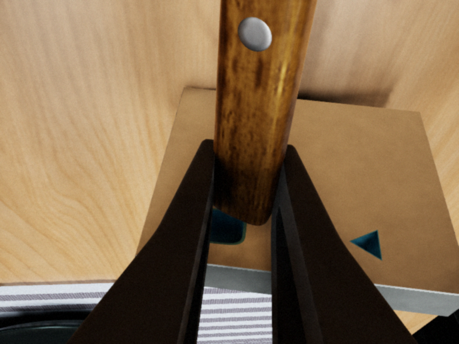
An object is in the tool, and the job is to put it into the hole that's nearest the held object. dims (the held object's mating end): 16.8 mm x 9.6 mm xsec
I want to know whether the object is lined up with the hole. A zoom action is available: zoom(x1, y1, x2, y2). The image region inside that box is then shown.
zoom(100, 40, 370, 310)
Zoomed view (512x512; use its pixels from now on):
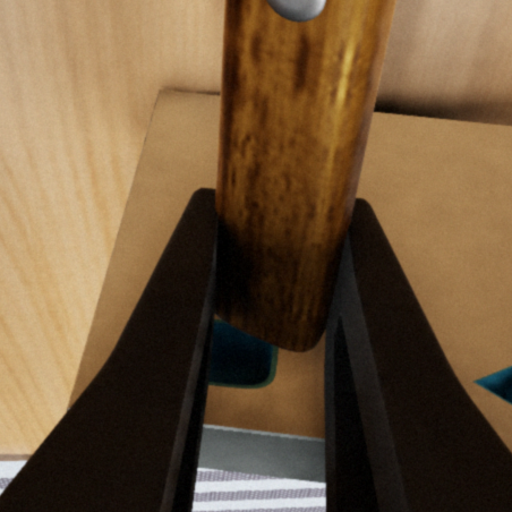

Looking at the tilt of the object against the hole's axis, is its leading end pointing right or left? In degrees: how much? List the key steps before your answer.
Leading end at (269, 321)
50 mm back along its center line: (305, 29)
If it were straight, that would be at (302, 31)
The difference has a component of 3.1 px right
At about 10.42 px/mm, that's 3.1 / 10.42 = 0.3 mm
Its back end leans asin(0.3 / 50) = 0° that way
=> 0°

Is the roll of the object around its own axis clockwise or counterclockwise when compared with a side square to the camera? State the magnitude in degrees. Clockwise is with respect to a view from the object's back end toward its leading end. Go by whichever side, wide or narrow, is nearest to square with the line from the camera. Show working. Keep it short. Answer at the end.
Across its leading end, its midline runs from (226, 303) to (313, 341)
Square to the camera, that would run from (221, 315) to (317, 328)
So it's rolled about 19° clockwise
=> Clockwise, 19°

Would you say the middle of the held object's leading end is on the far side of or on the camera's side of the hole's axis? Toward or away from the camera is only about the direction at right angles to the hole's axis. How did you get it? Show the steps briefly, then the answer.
Leading end at (269, 321), hole at (215, 351)
Gap along the axis ≈ 10.6 mm
Pushed straight in, it lands at (264, 359)
Its miss has a component of 4.6 px towards the camera
Scale that way ≈ 5.44 px/mm
Offset = 4.6 / 5.44 = 0.8 mm
=> Camera's side

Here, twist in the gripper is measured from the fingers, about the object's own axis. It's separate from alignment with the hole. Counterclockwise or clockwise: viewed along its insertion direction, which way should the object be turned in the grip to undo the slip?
It should be turned counterclockwise in the grip.

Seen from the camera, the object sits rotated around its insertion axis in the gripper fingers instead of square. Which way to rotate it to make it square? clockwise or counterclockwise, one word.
counterclockwise

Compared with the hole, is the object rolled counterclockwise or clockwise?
Clockwise

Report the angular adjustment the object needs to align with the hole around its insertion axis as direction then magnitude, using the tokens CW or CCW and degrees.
CCW 20
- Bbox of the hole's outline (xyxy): [156, 319, 272, 385]
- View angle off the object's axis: 34°
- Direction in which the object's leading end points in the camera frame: [-0.05, 0.63, 0.77]
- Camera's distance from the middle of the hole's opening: 12.1 cm
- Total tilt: 0°
